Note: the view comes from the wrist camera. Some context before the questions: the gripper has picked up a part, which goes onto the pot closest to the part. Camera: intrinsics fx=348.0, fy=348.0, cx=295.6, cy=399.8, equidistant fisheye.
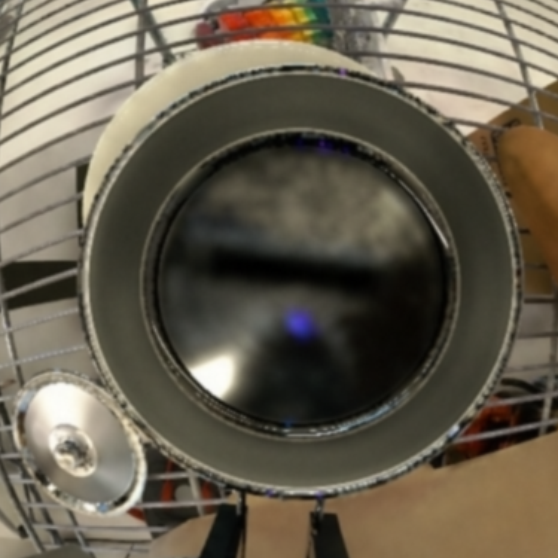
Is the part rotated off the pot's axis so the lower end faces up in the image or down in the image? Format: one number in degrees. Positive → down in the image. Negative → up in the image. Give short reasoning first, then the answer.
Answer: Lower end at (301, 279)
20 mm back along its center line: (302, 268)
If it were straight, that would be at (307, 278)
The difference has a component of 10.0 px up in the image
At about 4.65 px/mm, that's 10.0 / 4.65 = 2.2 mm
Its top leans asin(2.2 / 20) = 6° that way, so its lower end points down in the image
Final answer: 6
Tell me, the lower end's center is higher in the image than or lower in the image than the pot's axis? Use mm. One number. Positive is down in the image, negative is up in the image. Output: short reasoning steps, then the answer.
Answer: Lower end at (301, 279), pot at (257, 180)
Gap along the axis ≈ 7.4 mm
Pushed straight on, it lands at (299, 279)
Its miss has a component of 100.0 px down in the image
Scale that way ≈ 3.33 px/mm
Offset = 100.0 / 3.33 = 30.0 mm
Final answer: 30.0
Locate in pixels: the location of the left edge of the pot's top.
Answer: (86, 202)
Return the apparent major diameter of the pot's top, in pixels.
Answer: 352 px
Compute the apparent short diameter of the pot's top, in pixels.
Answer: 320 px
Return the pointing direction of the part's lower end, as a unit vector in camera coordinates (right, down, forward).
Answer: [-0.01, -0.23, 0.97]
